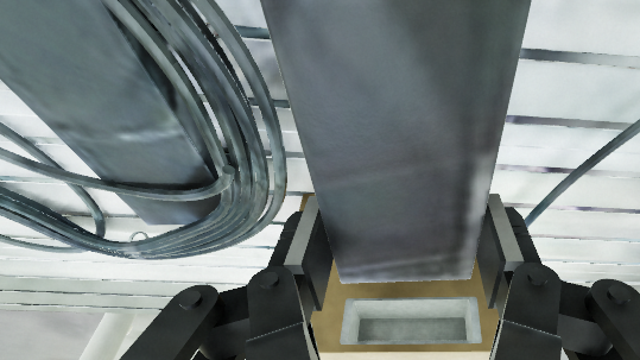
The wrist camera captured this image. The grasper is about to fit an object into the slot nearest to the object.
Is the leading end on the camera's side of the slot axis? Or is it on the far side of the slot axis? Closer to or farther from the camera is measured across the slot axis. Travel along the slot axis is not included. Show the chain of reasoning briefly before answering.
Leading end at (405, 264), slot at (410, 319)
Gap along the axis ≈ 24.8 mm
Pushed straight in, it lands at (407, 292)
Its miss has a component of 27.6 px away from the camera
Scale that way ≈ 1.87 px/mm
Offset = 27.6 / 1.87 = 14.8 mm
Final answer: far side
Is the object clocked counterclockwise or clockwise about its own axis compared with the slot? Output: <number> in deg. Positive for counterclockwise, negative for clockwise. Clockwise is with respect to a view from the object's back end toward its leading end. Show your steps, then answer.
Across its leading end, its midline runs from (343, 267) to (468, 262)
Matched to the slot, that would run from (343, 266) to (468, 263)
So it's rolled about 1° counterclockwise
Final answer: 1
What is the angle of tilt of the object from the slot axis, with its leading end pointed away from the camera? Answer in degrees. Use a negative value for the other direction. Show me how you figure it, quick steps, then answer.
If it were straight, the object would be seen about 33° from end-on
It's seen about 39° from end-on
Its back end leans 39 - 33 = 6° away from the camera, so its leading end points towards the camera
Final answer: -6
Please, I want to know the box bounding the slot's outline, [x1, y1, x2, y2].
[347, 299, 474, 341]
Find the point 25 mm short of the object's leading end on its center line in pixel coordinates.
(402, 223)
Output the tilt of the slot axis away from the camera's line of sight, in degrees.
24
